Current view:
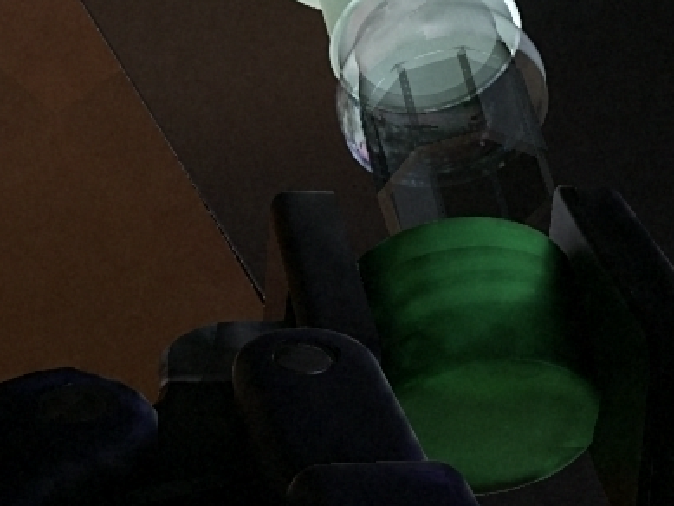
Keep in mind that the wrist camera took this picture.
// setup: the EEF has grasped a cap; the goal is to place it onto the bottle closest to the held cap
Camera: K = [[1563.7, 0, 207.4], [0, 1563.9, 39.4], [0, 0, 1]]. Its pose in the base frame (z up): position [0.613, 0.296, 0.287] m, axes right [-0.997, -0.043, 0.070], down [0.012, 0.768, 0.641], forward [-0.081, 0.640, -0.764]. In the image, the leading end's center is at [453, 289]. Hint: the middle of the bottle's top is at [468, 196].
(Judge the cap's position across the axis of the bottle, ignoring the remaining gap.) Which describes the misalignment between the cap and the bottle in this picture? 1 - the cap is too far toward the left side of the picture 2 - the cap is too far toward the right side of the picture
1

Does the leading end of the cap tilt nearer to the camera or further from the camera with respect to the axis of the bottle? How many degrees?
Nearer, 3 degrees

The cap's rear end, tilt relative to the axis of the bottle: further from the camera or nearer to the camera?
Further

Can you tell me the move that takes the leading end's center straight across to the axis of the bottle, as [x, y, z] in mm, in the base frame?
[-4.9, 1.3, 0.0]

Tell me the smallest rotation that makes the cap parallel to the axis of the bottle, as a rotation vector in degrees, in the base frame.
[4, -1, 0]

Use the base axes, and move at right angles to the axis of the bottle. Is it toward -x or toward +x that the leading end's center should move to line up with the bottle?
-x

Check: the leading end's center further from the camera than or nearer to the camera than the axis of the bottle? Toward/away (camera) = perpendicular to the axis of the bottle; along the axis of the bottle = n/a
Nearer

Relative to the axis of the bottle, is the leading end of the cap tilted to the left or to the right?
Right

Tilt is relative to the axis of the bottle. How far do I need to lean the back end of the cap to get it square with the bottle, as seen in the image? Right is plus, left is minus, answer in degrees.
3°

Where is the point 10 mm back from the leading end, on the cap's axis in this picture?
[468, 369]

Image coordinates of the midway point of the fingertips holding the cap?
[443, 274]

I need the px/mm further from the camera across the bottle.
6.0

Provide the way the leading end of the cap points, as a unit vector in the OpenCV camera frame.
[-0.04, -0.69, 0.72]

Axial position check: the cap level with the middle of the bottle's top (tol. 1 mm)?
No

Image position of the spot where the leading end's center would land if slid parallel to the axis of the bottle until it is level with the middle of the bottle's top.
[428, 189]

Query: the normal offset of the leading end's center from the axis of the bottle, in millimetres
5 mm
